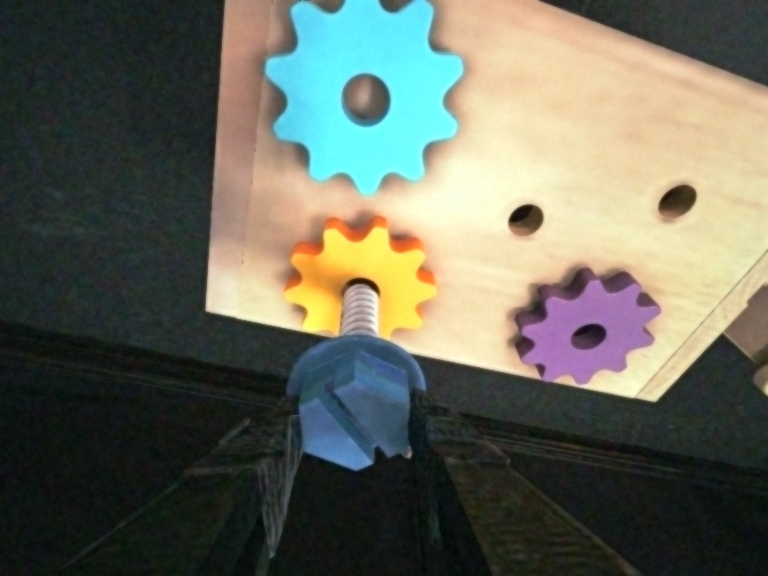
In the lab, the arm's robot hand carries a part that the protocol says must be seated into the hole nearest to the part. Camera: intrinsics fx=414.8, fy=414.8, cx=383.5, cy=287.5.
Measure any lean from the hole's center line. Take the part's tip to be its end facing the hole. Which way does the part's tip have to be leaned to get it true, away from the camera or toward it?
Toward
